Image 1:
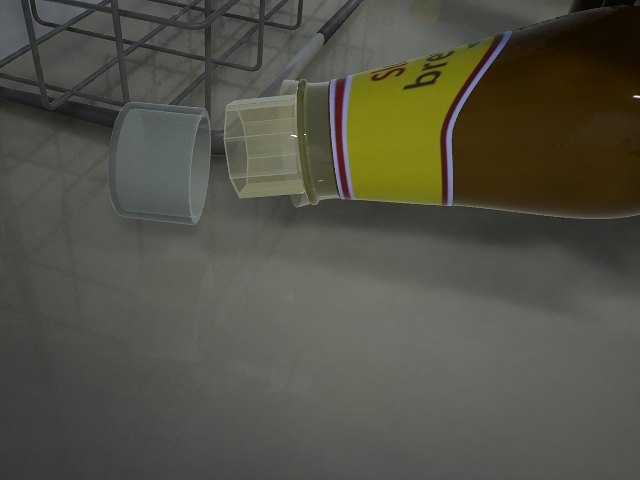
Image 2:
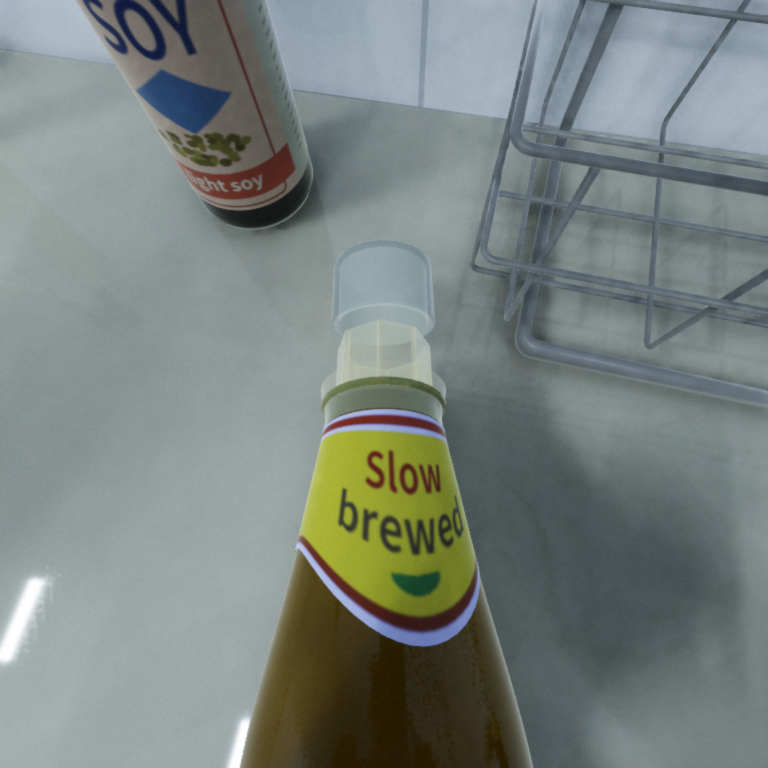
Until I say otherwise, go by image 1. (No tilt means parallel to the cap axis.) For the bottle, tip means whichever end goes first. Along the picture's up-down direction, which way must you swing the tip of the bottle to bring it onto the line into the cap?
Upward
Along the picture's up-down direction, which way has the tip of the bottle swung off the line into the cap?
Downward
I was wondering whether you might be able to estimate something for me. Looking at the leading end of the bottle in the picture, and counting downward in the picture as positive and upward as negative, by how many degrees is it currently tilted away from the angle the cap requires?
+11°
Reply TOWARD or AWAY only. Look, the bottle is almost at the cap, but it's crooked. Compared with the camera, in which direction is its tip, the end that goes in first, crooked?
AWAY
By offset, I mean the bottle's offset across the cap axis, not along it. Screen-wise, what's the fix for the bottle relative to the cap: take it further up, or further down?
Take it further down on the screen.
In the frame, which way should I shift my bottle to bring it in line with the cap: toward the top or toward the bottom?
bottom
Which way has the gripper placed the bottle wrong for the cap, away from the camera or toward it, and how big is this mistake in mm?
Toward the camera, 3.5 mm.
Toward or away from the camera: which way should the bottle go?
Away from the camera
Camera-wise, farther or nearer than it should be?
Nearer
